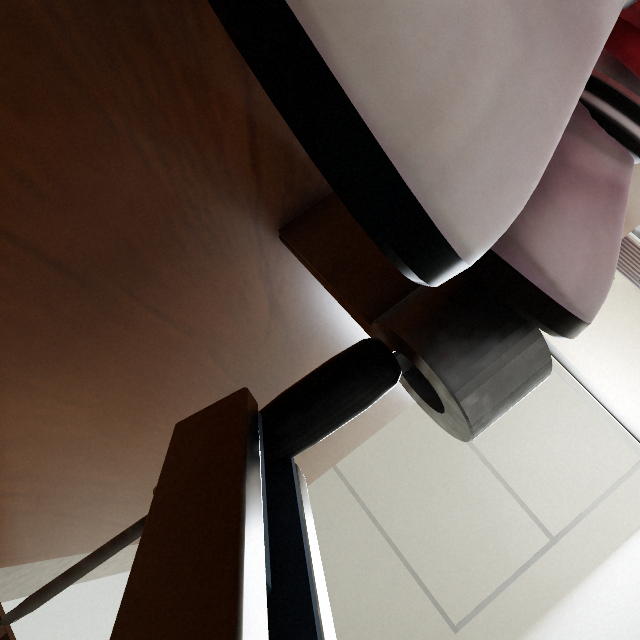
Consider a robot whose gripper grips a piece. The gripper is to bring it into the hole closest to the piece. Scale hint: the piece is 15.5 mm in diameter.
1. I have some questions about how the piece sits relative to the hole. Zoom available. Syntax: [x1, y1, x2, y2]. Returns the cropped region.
[240, 200, 530, 490]
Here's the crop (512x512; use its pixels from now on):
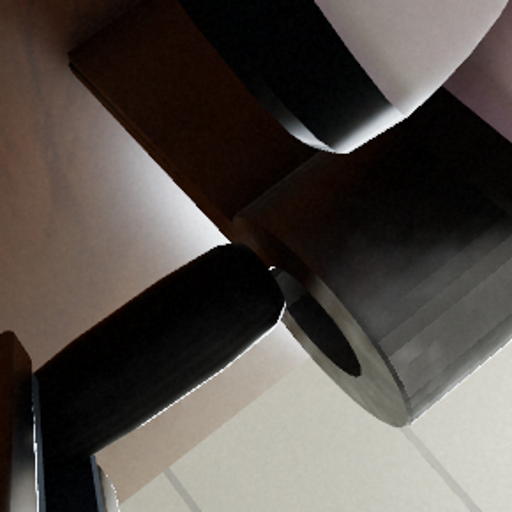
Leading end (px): [267, 271]
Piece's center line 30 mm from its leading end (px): [96, 390]
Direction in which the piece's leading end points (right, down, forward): [0.82, -0.54, 0.16]
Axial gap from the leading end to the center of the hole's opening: 1 mm
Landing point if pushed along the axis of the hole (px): [274, 266]
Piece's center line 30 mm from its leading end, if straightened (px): [102, 399]

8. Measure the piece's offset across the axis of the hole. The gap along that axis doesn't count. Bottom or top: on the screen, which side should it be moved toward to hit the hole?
bottom

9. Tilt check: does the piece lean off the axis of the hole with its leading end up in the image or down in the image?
Down

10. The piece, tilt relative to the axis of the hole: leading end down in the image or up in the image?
Down

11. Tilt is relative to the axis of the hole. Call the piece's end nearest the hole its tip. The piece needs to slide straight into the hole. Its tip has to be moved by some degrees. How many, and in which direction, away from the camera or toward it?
1.5 degrees, toward the camera.
